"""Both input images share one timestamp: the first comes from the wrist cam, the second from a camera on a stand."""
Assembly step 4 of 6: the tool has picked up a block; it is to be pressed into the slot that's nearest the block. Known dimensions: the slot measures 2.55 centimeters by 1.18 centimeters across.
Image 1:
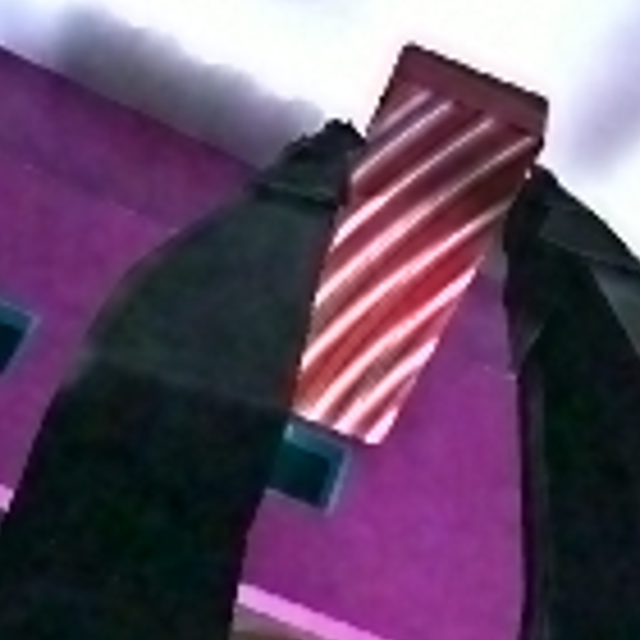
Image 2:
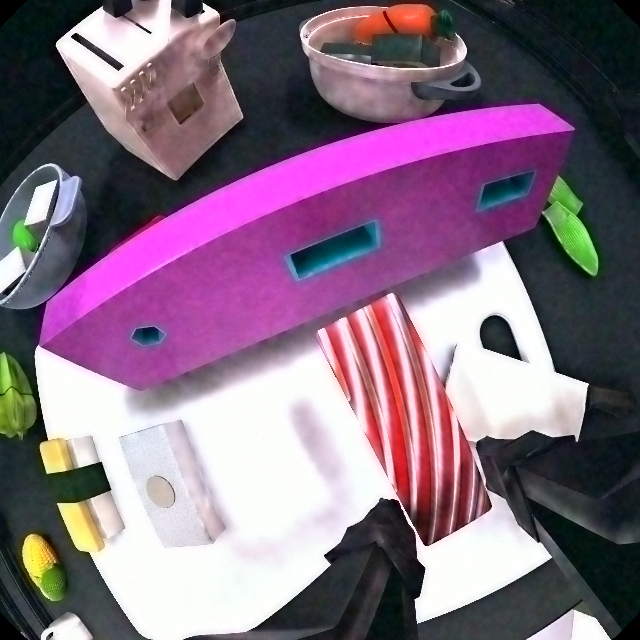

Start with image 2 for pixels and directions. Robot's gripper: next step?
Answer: Tilt the block's back end 2° left and 23° towards the camera, pivoting on its leading end. Move the block 3 mm right and 7 mm towards the camera. Then push it straight in.

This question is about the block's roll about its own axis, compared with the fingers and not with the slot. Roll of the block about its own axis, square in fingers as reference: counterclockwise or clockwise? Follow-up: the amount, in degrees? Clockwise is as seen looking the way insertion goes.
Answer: 9° clockwise

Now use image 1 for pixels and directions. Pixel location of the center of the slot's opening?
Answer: x=275, y=454

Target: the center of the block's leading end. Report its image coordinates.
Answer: x=323, y=399

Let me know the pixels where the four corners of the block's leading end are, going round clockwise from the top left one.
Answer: x=269, y=352, x=391, y=400, x=379, y=448, x=251, y=398

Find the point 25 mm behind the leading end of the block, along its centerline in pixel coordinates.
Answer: x=367, y=309

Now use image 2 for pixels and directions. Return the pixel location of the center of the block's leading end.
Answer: x=353, y=313

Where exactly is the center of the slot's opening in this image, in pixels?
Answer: x=335, y=250

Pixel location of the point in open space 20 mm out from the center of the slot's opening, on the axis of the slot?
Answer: x=363, y=306

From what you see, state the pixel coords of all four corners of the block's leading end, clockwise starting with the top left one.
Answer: x=312, y=332, x=396, y=290, x=388, y=297, x=315, y=334

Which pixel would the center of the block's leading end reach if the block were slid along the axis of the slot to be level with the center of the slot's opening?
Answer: x=332, y=269

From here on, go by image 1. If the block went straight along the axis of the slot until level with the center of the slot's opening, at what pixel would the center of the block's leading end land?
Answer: x=300, y=419

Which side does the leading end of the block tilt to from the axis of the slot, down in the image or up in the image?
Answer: down

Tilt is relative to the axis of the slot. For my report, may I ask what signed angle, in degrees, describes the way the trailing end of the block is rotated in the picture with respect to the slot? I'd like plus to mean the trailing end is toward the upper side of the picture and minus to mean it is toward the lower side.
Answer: +23°

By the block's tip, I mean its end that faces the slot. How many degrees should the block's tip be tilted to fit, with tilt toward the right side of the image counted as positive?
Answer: 2°

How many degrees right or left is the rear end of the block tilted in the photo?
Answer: 2° right.
